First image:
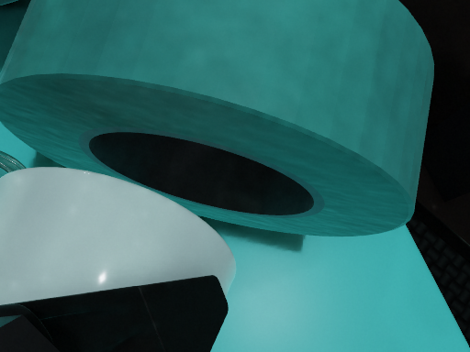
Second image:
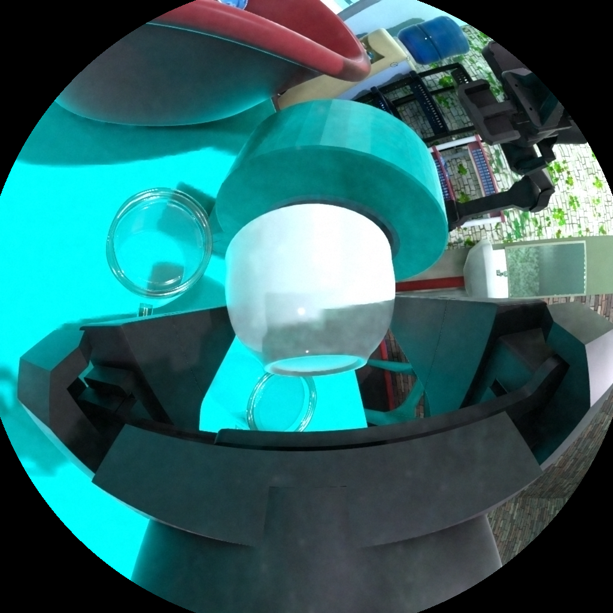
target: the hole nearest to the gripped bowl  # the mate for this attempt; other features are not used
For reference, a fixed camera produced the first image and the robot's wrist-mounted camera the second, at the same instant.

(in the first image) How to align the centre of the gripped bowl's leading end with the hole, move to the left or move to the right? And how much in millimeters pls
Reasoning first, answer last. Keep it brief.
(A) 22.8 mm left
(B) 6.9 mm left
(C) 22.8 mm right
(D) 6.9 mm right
Leading end at (114, 242), hole at (201, 180)
Gap along the axis ≈ 30.9 mm
Pushed straight in, it lands at (141, 156)
Its miss has a component of 63.7 px to the left
Scale that way ≈ 2.79 px/mm
Offset = 63.7 / 2.79 = 22.8 mm
Answer: C
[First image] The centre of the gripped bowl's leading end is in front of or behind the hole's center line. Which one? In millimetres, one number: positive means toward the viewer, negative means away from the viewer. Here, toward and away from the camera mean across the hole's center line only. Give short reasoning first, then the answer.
The first image: leading end at (114, 242), hole at (201, 180)
The second image: leading end at (308, 269), hole at (328, 242)
Let g be the gap along the axis, d the offset away from the first image's camera, and s the offset to the right in the first image
s ≈ -22.8 mm
In the first image it looks 27.4 mm out along the axis: 0.97 g + 0.24 d + 0.02 s = 27.4
In the second image it looks -7.3 mm across the axis (right is positive): -0.78 d + 0.63 s = -7.3
Solving: g = 31.0 mm, d = -9.1 mm
Answer: +9.1
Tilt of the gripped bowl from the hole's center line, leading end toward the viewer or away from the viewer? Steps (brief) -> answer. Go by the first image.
If it were straight, the gripped bowl would be seen about 85° from end-on
It's seen about 67° from end-on
Its back end leans 85 - 67 = 18° toward the viewer, so its leading end points away from the viewer
Answer: Away
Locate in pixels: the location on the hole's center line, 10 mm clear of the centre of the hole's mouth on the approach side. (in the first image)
(194, 205)
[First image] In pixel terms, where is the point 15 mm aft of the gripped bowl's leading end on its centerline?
(98, 283)
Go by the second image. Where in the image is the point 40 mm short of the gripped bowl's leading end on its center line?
(314, 347)
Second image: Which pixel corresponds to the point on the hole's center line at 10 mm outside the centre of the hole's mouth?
(325, 256)
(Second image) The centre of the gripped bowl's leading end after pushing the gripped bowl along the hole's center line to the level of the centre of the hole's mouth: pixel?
(318, 220)
